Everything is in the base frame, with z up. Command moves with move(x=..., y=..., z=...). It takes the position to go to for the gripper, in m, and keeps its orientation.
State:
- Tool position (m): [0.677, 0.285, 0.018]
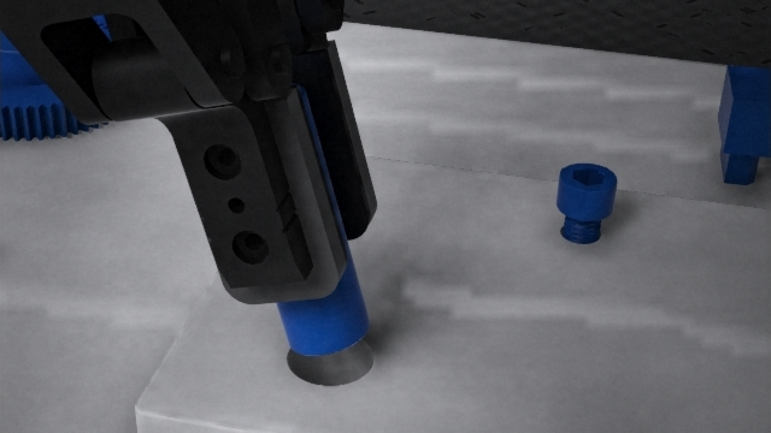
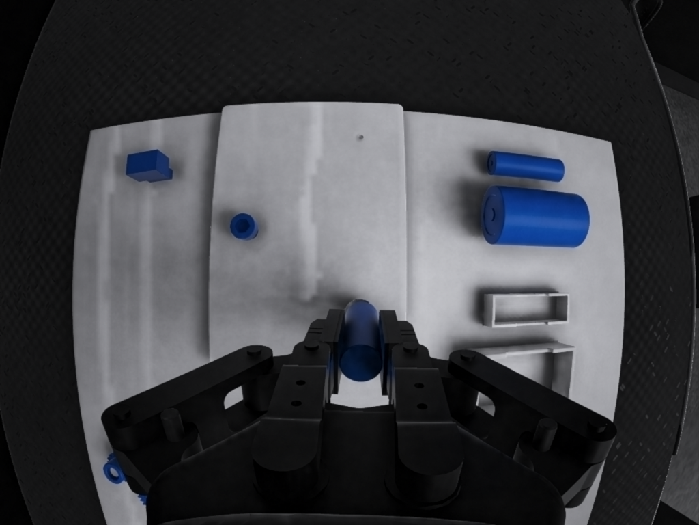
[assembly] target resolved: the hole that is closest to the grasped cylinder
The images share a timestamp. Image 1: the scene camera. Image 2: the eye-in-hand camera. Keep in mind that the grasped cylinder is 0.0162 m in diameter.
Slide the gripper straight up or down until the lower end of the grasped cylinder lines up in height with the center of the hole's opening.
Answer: move(x=0.677, y=0.285, z=0.012)
